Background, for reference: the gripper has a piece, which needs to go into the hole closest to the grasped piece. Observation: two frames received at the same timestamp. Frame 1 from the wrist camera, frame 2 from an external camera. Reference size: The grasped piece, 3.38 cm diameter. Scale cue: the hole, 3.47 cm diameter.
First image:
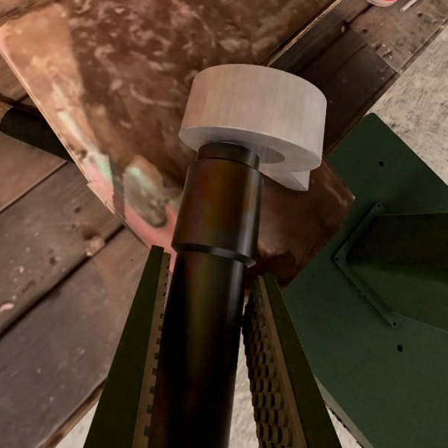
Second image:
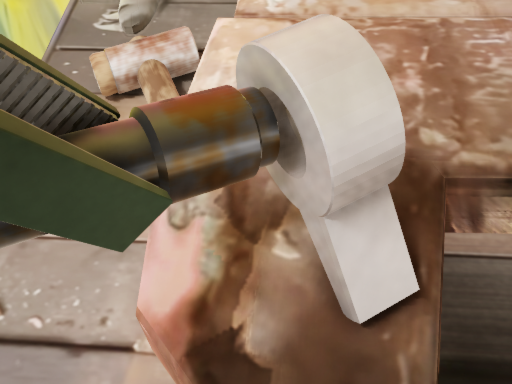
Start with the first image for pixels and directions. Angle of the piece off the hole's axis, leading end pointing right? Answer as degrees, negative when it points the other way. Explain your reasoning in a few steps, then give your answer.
Leading end at [229, 153]
50 mm back along its center line: [210, 271]
If it were straight, that would be at [205, 271]
The difference has a component of 5.5 px right
At about 2.54 px/mm, that's 5.5 / 2.54 = 2.2 mm
Its back end leans asin(2.2 / 50) = 3° that way, so its leading end points left
Final answer: -3
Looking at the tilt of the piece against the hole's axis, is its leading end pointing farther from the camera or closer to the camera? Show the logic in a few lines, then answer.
If it were straight, the piece would be seen about 76° from end-on
It's seen about 66° from end-on
Its back end leans 76 - 66 = 10° closer to the camera, so its leading end points farther from the camera
Final answer: farther
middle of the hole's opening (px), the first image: [247, 152]
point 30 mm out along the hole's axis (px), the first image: [234, 219]
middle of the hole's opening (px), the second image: [279, 133]
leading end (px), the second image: [263, 125]
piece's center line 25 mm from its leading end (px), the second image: [200, 142]
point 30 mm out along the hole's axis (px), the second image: [203, 168]
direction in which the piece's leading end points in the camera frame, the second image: [0.86, -0.29, 0.41]
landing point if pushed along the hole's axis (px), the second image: [268, 122]
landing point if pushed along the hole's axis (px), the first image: [229, 148]
